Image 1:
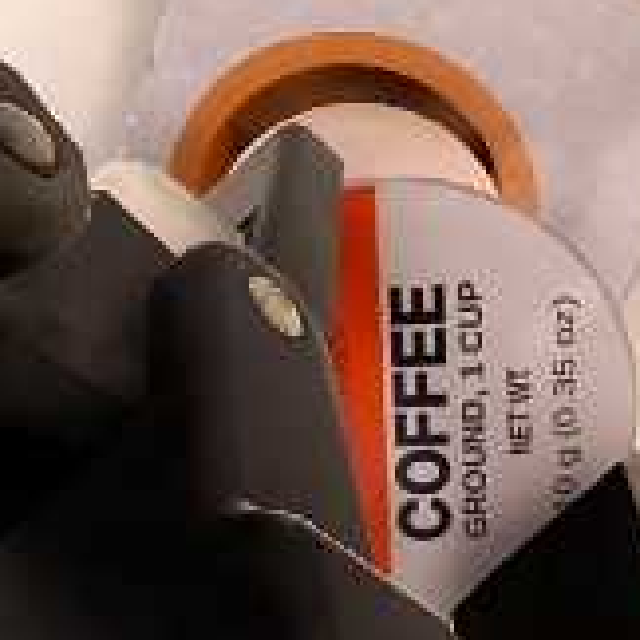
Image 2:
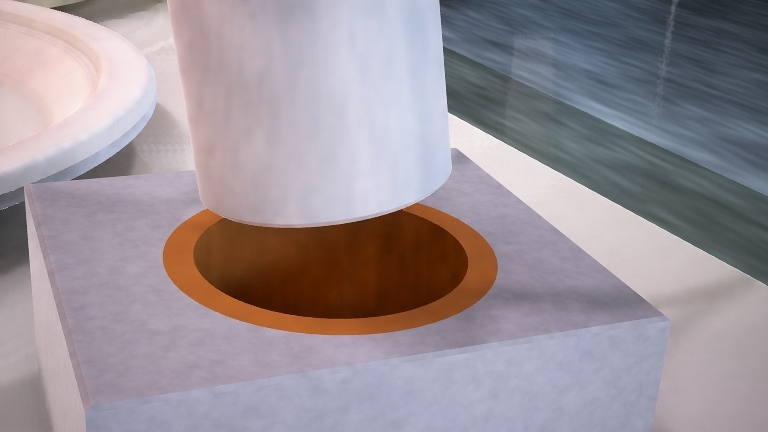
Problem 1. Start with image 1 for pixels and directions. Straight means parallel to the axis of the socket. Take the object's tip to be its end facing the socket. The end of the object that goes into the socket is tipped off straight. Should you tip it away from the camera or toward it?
toward
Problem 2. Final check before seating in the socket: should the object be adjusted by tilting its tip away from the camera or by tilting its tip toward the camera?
It should be adjusted by tilting its tip 6° toward the camera.
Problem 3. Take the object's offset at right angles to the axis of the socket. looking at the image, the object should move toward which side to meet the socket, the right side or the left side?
the left side
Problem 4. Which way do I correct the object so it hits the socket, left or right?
left
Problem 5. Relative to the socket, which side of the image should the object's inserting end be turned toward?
Right
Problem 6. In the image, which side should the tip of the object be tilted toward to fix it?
Right
